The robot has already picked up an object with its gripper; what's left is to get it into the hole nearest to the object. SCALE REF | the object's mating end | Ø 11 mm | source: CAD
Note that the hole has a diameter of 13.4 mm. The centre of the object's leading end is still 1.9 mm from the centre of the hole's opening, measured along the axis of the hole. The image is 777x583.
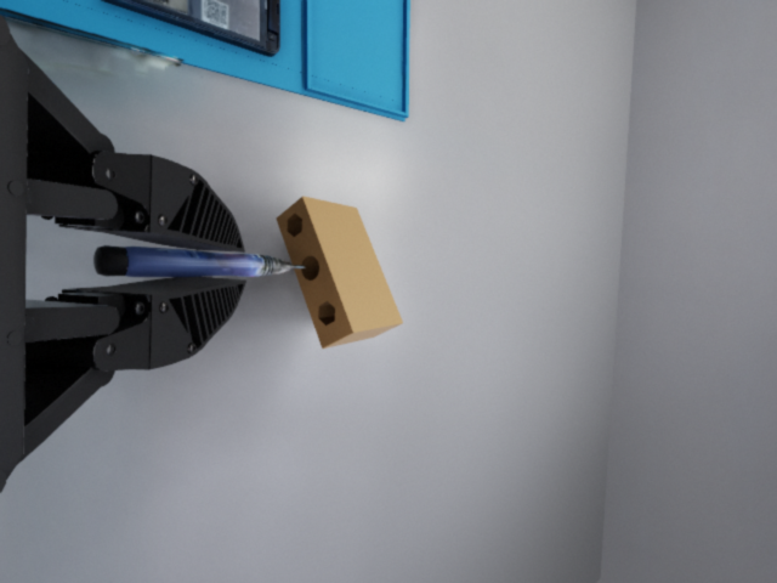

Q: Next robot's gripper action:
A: Tilt the object's rear end 7° nearer to the camera, pivoting on its leading end. Move the object 2 mm nearer to the camera. Then slide it straight in.
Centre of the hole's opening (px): x=310, y=268
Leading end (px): x=305, y=267
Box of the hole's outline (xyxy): [301, 256, 319, 280]
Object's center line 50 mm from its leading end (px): x=216, y=264
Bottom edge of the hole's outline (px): x=310, y=280
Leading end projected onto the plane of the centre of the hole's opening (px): x=307, y=267
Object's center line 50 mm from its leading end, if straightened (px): x=224, y=265
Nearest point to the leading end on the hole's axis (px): x=307, y=268
